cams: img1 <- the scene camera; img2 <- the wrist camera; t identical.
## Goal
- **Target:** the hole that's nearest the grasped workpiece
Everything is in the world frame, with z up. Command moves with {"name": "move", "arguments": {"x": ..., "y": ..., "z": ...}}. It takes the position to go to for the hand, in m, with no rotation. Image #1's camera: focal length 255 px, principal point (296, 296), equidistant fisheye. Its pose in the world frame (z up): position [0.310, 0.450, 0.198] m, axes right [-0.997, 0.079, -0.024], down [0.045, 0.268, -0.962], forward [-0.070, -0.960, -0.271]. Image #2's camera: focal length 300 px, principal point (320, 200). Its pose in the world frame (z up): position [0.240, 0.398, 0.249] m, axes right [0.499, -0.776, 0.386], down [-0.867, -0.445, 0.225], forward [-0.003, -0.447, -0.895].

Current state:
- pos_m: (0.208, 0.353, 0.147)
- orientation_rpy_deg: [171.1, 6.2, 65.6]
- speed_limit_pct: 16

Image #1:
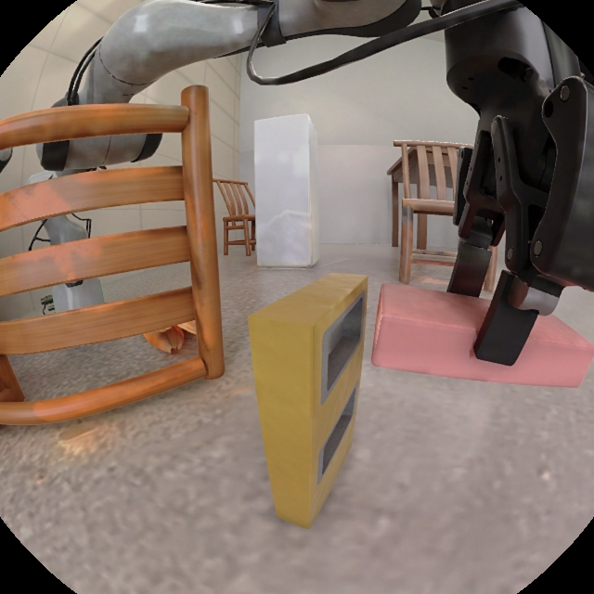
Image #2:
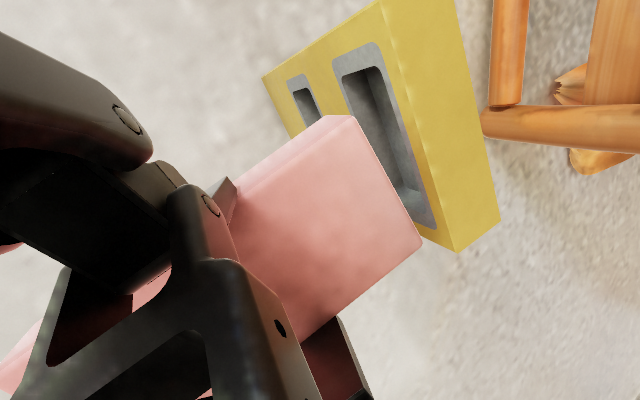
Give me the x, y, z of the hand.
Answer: (0.208, 0.353, 0.147)
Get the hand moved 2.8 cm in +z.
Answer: {"name": "move", "arguments": {"x": 0.208, "y": 0.353, "z": 0.175}}
